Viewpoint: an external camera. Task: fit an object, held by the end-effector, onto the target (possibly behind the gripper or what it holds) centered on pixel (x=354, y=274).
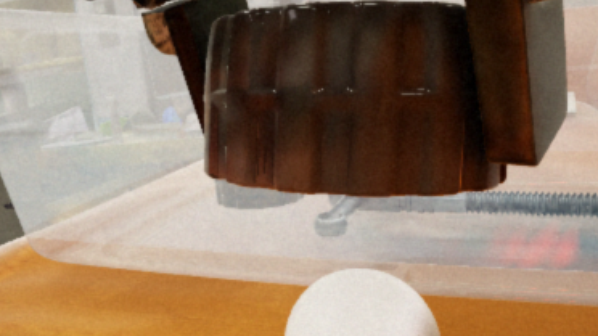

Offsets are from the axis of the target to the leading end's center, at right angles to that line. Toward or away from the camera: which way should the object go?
Away from the camera

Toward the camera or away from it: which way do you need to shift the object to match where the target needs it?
Away

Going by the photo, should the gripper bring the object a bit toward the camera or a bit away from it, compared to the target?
A bit away from the camera, 7.2 mm.

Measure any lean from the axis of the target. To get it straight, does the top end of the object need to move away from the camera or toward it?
Toward

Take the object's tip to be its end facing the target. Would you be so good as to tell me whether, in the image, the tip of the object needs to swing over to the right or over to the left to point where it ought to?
It needs to swing 7° over to the right.

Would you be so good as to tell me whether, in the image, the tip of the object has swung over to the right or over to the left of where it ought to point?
It has swung 7° over to the left.

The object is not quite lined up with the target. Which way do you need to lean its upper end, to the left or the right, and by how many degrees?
To the left, 7°
